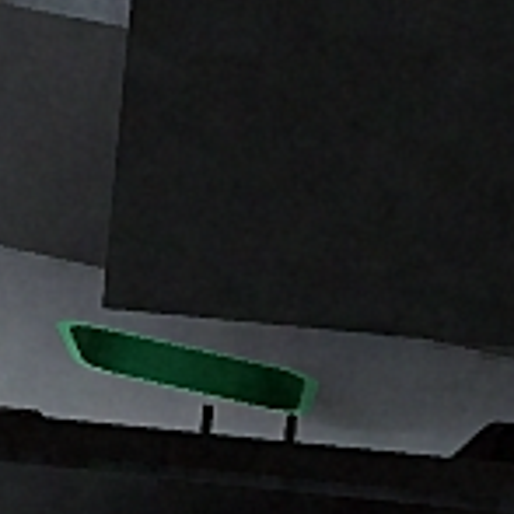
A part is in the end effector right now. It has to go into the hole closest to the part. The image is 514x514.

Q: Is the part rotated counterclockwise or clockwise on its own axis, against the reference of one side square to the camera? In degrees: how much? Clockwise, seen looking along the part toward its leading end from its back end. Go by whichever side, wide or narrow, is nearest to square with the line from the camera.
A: 0°
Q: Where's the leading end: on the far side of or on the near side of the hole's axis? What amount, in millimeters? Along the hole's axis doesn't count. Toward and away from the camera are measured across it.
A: Hard to tell from this view: somewhere between 5.0 mm to the near side and 5.0 mm to the far side. A closer look or another angle would help.
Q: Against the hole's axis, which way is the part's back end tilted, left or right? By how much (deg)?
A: 6° right
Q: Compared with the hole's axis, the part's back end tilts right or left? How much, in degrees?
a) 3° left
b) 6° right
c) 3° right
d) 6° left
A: b
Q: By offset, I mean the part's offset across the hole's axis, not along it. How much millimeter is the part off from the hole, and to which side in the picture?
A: 11.0 mm to the right
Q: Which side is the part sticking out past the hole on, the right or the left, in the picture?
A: right
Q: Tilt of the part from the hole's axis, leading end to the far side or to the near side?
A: far side
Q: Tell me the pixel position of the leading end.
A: (249, 414)
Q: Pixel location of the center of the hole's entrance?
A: (187, 370)
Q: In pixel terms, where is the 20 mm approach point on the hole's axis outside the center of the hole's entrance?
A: (156, 495)
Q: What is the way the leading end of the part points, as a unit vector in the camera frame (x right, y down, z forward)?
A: [0.13, -0.91, 0.40]
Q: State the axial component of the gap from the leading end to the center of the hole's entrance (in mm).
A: 4.2
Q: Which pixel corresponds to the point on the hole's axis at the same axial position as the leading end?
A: (181, 395)
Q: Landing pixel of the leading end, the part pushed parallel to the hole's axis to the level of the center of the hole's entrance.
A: (255, 389)
